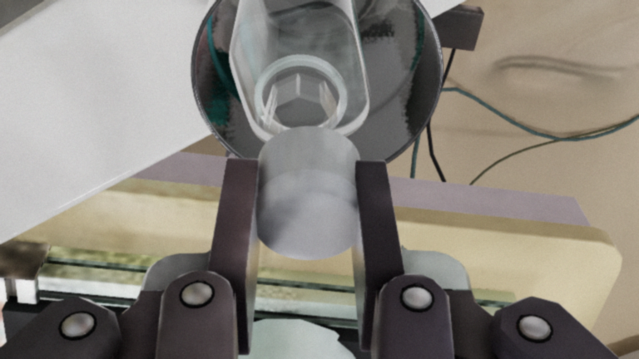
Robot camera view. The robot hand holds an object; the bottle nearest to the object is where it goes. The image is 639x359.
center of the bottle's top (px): [300, 125]
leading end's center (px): [309, 162]
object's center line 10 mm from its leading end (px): [309, 195]
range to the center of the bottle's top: 17.2 cm
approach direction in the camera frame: [-0.02, -0.57, 0.82]
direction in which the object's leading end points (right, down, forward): [-0.01, -0.73, 0.68]
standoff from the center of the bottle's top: 16.7 mm
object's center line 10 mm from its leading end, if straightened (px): [309, 188]
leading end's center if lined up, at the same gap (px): [299, 162]
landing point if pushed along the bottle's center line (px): [309, 125]

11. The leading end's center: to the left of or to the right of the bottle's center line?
right

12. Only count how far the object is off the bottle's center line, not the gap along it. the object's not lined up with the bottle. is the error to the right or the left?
to the right

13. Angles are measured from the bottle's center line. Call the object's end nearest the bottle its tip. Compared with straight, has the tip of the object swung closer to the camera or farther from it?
closer

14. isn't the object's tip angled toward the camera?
yes
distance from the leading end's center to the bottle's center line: 2.1 mm
